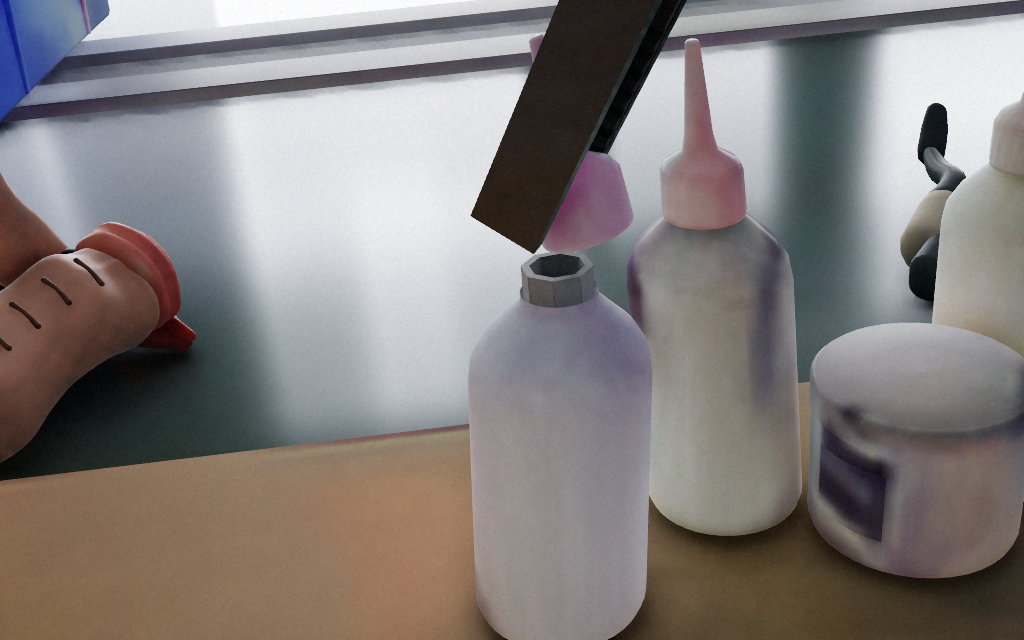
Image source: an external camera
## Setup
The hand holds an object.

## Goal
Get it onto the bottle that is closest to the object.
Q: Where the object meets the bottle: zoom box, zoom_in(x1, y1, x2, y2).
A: zoom_in(410, 0, 850, 440)
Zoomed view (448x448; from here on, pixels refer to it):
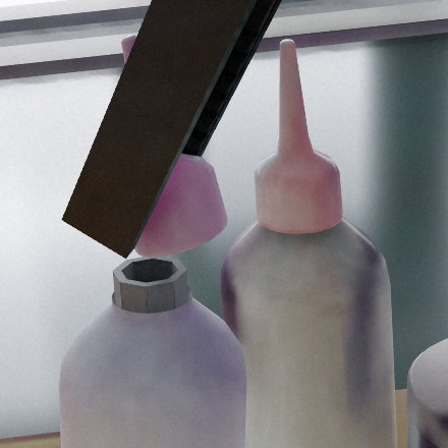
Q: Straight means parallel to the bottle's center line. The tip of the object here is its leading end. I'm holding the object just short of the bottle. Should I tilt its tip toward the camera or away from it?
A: Away from the camera.
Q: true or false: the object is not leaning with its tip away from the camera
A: true
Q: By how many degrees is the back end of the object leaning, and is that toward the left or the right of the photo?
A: 11.4°, toward the left.
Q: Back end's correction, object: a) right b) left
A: a
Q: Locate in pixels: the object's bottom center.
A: (181, 239)
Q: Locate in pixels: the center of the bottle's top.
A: (149, 270)
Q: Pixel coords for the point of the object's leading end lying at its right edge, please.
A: (229, 226)
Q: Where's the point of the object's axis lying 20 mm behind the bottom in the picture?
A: (150, 126)
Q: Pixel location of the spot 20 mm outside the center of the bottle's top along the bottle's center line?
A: (141, 159)
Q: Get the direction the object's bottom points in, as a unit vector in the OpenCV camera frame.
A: [0.28, 0.90, 0.33]
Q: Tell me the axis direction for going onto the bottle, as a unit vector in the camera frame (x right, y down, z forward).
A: [0.08, 0.88, 0.47]
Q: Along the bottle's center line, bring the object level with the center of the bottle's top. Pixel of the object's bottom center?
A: (183, 265)
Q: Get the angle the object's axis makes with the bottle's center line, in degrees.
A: 13.7
